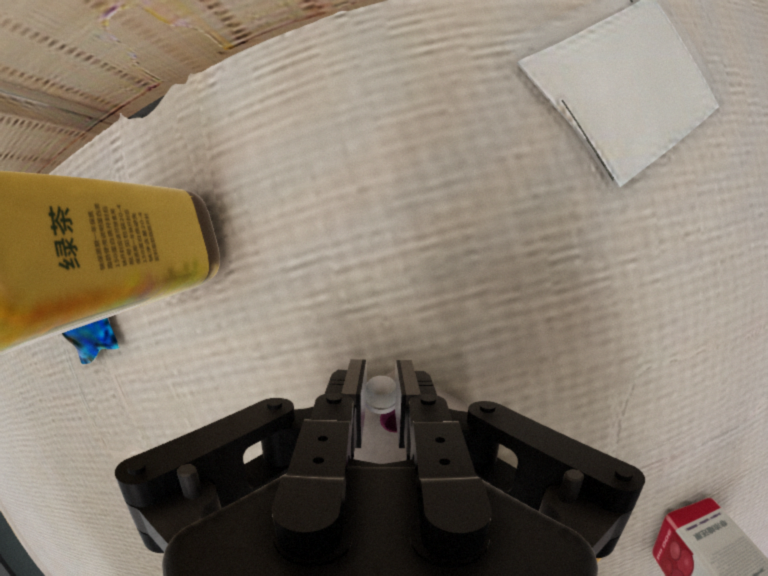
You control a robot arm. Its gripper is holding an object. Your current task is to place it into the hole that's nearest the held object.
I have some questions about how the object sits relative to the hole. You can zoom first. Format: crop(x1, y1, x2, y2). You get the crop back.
crop(350, 360, 450, 460)
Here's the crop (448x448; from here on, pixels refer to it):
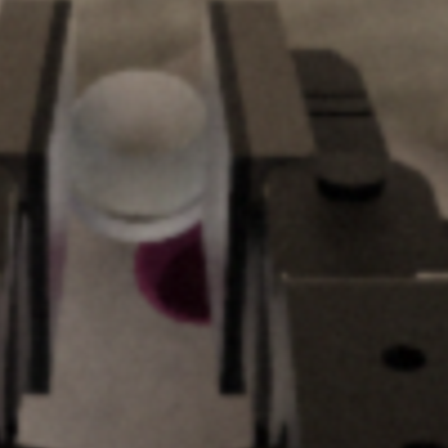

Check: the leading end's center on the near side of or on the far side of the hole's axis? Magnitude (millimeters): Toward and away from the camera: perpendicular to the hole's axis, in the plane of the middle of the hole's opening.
Near side, 1.3 mm

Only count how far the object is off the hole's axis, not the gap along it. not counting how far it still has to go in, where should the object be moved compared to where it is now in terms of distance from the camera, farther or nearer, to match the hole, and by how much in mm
farther, 1.3 mm

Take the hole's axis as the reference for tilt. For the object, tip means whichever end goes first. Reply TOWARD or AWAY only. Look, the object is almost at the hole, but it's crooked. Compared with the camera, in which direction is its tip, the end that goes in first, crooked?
TOWARD

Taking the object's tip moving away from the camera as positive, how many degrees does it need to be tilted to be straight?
5°

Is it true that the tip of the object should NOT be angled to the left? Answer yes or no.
yes

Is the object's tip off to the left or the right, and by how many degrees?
The left, 17°

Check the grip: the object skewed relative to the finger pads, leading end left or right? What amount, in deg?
0 deg
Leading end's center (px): [138, 190]
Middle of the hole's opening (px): [213, 256]
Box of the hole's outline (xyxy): [143, 198, 284, 317]
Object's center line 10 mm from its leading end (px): [140, 116]
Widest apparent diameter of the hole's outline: 144 px
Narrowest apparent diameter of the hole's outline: 115 px
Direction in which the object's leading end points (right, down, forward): [-0.02, 0.88, 0.47]
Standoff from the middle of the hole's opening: 17.7 mm
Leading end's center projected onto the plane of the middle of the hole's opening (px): [179, 281]
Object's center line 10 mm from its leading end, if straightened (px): [112, 130]
